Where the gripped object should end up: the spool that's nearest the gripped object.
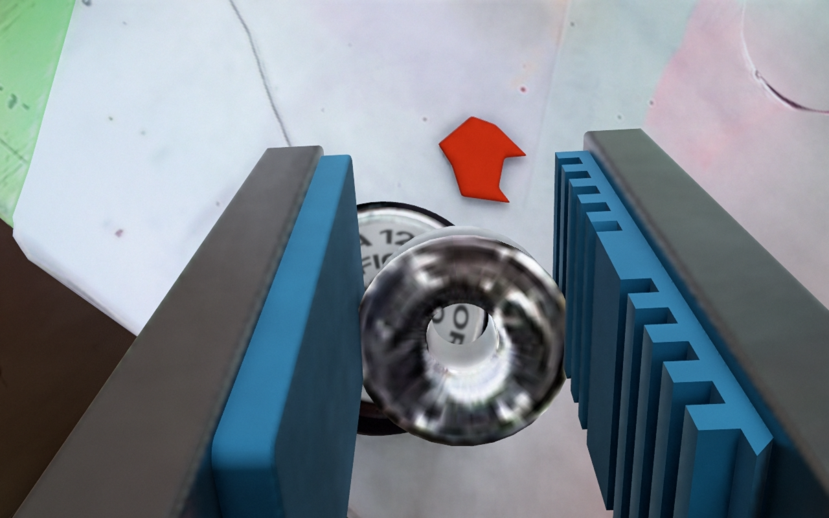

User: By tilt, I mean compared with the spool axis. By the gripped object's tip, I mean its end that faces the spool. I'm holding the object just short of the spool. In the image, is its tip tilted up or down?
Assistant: Up
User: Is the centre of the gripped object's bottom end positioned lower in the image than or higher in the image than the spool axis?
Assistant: lower
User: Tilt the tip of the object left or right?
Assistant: Left
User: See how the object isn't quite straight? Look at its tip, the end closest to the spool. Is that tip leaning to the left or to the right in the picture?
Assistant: Right
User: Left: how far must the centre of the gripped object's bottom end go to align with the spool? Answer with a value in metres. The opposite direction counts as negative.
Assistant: 0.0073
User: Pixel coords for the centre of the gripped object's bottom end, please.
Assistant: x=460, y=317
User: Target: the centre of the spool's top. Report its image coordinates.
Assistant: x=386, y=310
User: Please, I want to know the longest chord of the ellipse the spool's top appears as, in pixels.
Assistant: 213
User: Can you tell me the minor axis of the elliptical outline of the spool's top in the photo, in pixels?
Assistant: 210
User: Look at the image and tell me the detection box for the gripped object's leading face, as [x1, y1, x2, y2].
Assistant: [366, 224, 554, 405]
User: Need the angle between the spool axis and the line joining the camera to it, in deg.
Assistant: 5
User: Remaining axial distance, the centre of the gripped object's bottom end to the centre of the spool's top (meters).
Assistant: Hard to tell from nearly end-on: about 0.0200 to 0.0330 m. A side view would help.
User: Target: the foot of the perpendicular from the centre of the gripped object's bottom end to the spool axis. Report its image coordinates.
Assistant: x=395, y=289
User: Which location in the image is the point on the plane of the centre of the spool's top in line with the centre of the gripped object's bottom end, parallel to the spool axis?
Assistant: x=435, y=331
